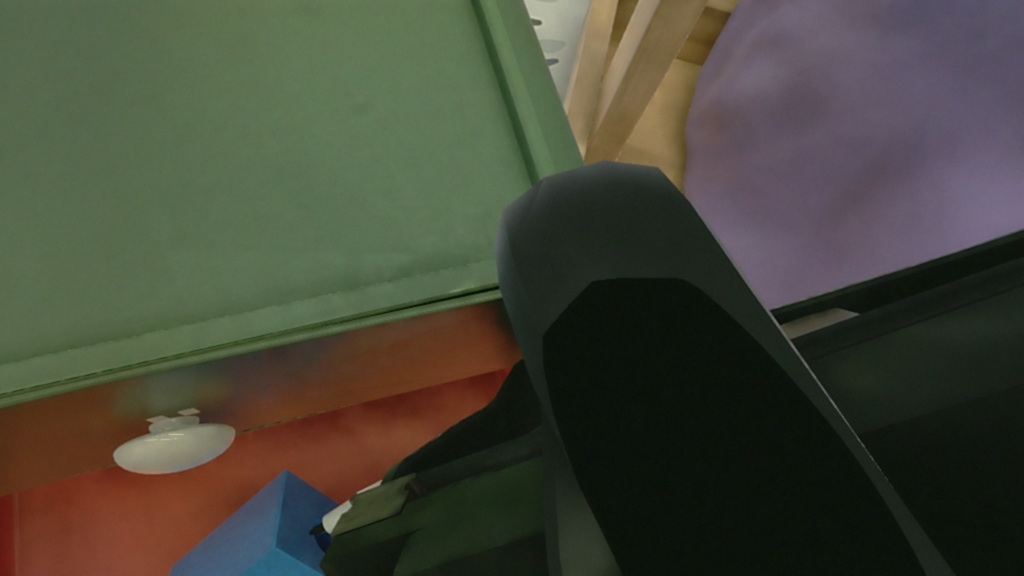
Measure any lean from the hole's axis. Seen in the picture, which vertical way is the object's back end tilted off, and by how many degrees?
Down, 13°

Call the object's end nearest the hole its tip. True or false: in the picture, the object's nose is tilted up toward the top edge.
True

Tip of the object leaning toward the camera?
Yes

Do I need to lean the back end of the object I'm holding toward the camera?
Yes.

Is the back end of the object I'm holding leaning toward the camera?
No.

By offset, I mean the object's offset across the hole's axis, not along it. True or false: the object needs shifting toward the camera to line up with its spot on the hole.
False

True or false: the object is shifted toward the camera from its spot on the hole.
True

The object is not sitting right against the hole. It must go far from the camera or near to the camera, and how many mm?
Far from the camera, by 9.2 mm.
